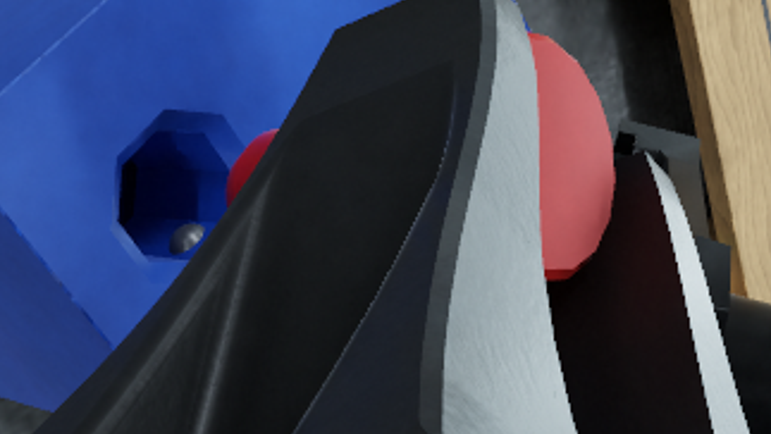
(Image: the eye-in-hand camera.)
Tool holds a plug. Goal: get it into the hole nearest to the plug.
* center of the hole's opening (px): (187, 196)
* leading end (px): (261, 197)
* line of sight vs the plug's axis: 43°
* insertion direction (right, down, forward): [-0.72, 0.05, 0.69]
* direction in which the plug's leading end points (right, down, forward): [-0.77, 0.18, 0.61]
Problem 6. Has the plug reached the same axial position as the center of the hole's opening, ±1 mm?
no
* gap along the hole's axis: 12.6 mm
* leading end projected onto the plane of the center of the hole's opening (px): (201, 194)
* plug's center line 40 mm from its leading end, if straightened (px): (500, 210)
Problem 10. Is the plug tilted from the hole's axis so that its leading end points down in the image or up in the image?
down
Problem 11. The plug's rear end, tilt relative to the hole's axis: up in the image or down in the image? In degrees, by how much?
up, 8°
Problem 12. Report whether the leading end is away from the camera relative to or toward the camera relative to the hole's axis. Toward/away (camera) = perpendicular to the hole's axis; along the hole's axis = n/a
away
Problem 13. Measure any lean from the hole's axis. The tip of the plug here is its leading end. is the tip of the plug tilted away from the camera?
no
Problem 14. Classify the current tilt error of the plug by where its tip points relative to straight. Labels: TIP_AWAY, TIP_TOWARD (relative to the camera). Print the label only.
TIP_TOWARD
